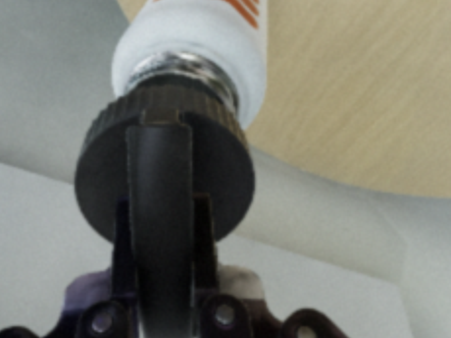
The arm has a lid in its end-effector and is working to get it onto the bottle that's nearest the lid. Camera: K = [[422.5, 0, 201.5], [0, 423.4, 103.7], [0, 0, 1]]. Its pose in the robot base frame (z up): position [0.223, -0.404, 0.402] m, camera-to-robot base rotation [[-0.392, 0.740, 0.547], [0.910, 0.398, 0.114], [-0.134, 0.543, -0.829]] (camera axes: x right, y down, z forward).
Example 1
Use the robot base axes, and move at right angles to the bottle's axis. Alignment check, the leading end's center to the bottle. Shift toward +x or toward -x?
+x

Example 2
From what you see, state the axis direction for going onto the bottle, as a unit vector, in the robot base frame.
[0.00, 0.00, -1.00]

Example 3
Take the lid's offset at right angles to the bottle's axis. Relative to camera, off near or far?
Near

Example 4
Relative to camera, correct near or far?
Far

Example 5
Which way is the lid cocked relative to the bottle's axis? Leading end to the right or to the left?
left

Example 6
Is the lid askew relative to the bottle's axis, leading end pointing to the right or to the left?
left

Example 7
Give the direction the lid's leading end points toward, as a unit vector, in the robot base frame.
[0.20, -0.14, -0.97]

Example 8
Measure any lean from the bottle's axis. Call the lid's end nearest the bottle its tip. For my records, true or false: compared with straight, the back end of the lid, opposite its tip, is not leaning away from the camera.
True

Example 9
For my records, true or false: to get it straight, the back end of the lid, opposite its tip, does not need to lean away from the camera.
False
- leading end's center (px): (166, 159)
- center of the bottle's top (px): (175, 120)
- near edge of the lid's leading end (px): (187, 85)
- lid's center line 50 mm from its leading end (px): (165, 249)
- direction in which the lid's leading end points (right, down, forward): [-0.07, -0.44, 0.90]
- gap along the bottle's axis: 40.4 mm
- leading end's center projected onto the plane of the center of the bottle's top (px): (183, 106)
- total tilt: 14°
